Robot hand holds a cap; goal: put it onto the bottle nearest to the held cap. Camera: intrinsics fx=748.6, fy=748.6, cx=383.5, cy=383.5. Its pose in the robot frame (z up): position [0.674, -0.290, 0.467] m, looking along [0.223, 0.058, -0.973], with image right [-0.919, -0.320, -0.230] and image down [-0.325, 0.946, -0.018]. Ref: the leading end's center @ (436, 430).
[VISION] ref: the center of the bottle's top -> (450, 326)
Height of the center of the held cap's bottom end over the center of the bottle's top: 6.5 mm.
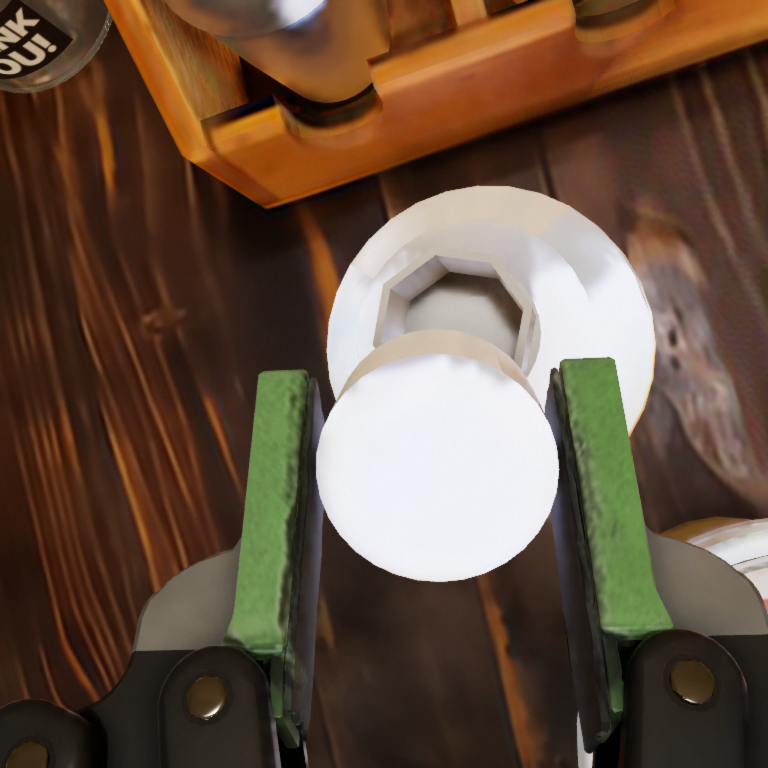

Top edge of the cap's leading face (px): (436, 328)
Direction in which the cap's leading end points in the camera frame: [0.08, -0.25, 0.97]
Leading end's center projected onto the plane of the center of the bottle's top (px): (443, 429)
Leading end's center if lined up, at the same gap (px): (444, 322)
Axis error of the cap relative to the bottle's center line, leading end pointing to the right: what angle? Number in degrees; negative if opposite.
-8
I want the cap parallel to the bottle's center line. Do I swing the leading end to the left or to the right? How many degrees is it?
8° right
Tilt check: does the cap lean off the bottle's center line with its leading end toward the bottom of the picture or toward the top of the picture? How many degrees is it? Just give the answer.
15° up
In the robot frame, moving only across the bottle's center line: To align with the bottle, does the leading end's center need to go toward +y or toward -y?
-y
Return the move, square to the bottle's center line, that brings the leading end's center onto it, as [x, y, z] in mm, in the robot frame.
[4.5, -16.7, 0.0]
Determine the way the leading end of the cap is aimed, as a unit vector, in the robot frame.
[0.23, -0.20, -0.95]
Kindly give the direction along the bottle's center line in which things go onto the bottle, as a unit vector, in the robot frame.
[0.00, 0.00, -1.00]
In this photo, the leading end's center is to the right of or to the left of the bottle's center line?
Left
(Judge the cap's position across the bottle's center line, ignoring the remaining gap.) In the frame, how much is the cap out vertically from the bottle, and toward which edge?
17.3 mm, toward the bottom edge
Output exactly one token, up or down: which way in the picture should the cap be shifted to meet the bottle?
up
